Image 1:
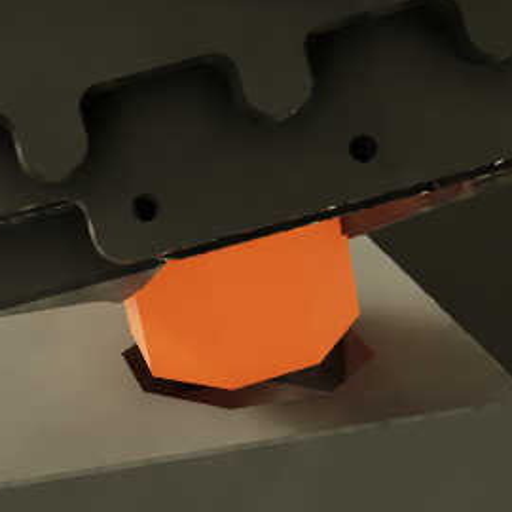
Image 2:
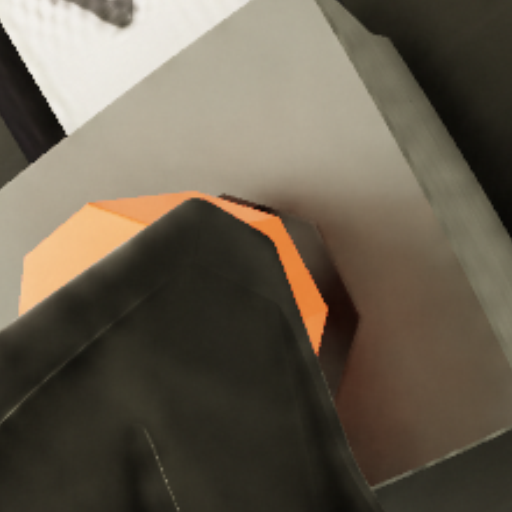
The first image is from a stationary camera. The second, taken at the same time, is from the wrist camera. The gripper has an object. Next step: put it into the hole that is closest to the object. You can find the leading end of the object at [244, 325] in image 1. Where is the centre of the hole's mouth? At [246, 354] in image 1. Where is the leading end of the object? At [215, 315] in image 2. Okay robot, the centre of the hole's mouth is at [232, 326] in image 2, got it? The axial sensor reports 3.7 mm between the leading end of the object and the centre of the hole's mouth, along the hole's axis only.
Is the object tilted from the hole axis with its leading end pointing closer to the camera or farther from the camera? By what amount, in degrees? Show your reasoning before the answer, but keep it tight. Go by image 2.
If it were straight, the object would be seen about 29° from end-on
It's seen about 36° from end-on
Its tail end leans 36 - 29 = 7° farther from the camera, so its leading end points closer to the camera
Answer: closer, 7 degrees
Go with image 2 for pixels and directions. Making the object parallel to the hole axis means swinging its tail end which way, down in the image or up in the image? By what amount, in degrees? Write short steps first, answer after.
Leading end at [215, 315]
10 mm back along its center line: [167, 332]
If it were straight, that would be at [172, 318]
The difference has a component of 14.0 px down in the image
At about 8.7 px/mm, that's 14.0 / 8.7 = 1.6 mm
Its tail end leans asin(1.6 / 10) = 9° that way, so its leading end points up in the image
Answer: up, 9 degrees
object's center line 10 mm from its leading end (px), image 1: [231, 263]
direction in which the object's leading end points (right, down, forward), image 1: [0.23, 0.85, 0.48]
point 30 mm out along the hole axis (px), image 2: [86, 337]
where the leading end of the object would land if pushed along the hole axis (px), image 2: [229, 315]
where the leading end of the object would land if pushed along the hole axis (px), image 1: [245, 349]
